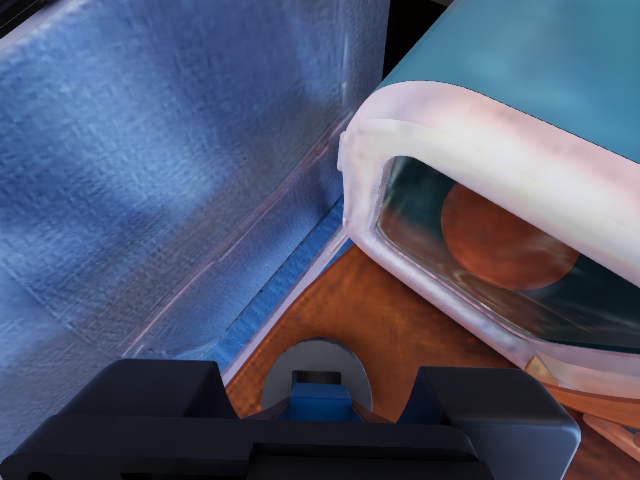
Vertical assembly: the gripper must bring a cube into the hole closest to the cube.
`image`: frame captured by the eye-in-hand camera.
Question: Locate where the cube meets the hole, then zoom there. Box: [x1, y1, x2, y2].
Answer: [270, 330, 410, 470]
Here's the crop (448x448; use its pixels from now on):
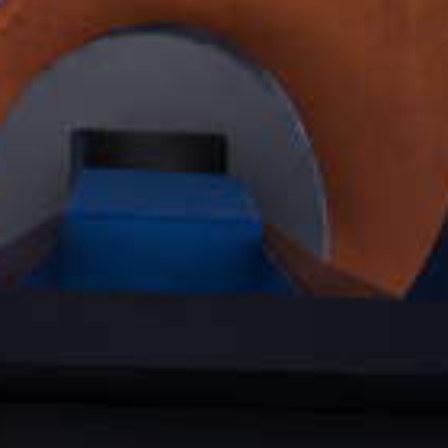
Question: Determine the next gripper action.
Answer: Tilt the cube's tail end 4° left and 2° away from the camera, pivoting on its leading end. Move the cube 4 mm left and 4 mm towards the camera. Then guide it straight in.
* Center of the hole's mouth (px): (146, 221)
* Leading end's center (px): (158, 266)
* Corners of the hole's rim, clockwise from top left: (70, 128), (227, 133), (228, 321), (63, 312)
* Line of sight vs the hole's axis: 16°
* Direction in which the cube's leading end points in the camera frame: [0.01, 0.29, 0.96]
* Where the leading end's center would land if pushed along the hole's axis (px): (162, 251)
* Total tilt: 5°
